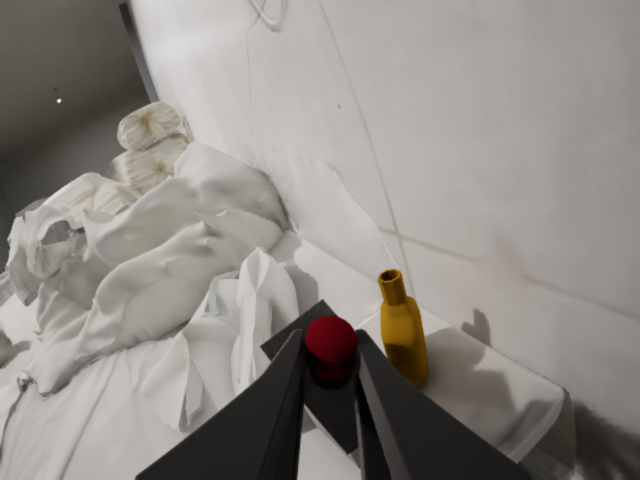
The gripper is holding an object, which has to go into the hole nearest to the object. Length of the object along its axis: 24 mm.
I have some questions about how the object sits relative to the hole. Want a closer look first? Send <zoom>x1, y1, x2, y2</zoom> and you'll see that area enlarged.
<zoom>270, 310, 370, 410</zoom>
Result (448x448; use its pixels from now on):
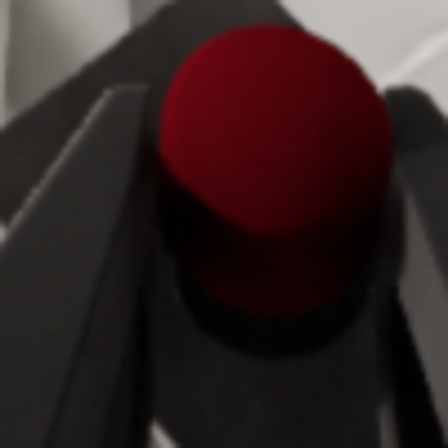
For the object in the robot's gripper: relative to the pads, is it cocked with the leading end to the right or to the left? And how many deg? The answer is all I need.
5° left
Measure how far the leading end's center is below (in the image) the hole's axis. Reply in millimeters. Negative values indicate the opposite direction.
-1.3
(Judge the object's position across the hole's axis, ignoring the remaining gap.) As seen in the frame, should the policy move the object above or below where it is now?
Below
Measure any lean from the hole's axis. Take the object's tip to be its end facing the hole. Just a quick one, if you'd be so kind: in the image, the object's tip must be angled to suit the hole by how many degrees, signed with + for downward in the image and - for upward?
-3°
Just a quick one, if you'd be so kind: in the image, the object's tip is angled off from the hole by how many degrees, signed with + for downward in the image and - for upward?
+3°
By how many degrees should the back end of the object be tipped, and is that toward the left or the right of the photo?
8°, toward the left.
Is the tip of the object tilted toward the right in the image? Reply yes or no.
no
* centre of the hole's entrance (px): [267, 255]
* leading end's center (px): [266, 208]
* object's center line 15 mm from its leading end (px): [288, 161]
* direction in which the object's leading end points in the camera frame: [-0.08, 0.55, 0.83]
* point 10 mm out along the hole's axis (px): [263, 239]
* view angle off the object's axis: 14°
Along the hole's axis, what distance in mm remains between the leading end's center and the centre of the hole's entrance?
Can't tell exactly when looking along the axis: about 14 to 28 mm. A side view would help.
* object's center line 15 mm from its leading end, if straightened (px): [259, 172]
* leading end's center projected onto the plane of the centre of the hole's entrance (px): [272, 242]
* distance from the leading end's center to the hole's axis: 1.4 mm
